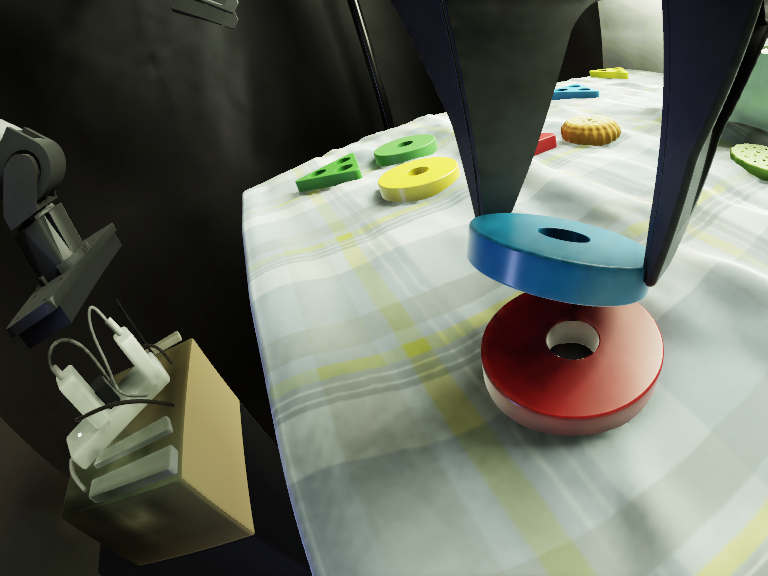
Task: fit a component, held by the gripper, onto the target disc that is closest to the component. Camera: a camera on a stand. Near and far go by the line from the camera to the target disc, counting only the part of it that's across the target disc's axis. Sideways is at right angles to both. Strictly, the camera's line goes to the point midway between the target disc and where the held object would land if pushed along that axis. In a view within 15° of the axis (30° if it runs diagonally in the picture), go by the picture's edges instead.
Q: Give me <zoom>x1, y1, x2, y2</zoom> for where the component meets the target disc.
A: <zoom>408, 130, 768, 490</zoom>
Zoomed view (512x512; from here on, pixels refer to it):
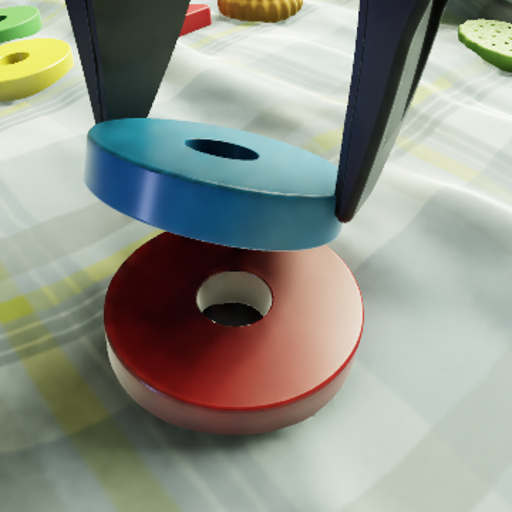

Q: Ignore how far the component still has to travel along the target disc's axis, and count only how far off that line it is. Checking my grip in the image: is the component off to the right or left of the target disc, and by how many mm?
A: Left, 4 mm

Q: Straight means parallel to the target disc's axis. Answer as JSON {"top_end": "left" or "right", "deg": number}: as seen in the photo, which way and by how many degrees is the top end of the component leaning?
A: {"top_end": "right", "deg": 12}

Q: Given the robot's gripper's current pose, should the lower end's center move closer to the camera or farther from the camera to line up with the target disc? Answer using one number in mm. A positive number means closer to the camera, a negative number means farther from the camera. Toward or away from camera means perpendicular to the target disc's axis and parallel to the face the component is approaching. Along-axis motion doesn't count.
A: 11

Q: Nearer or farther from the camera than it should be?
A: farther

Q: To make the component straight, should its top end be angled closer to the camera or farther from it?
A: It should be angled closer to the camera.

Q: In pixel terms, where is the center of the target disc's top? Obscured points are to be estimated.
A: [234, 296]

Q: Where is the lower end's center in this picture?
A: [213, 195]

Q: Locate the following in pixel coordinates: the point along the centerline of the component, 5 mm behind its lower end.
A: [218, 166]

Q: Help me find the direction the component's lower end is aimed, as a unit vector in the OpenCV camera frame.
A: [-0.04, 0.92, 0.38]

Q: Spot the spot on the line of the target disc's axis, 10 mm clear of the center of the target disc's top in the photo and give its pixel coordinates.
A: [236, 250]

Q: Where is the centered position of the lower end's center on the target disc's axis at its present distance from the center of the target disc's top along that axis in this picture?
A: [236, 237]

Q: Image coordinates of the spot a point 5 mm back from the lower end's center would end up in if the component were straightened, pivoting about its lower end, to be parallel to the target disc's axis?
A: [212, 170]

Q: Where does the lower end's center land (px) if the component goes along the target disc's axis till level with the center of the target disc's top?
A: [214, 252]
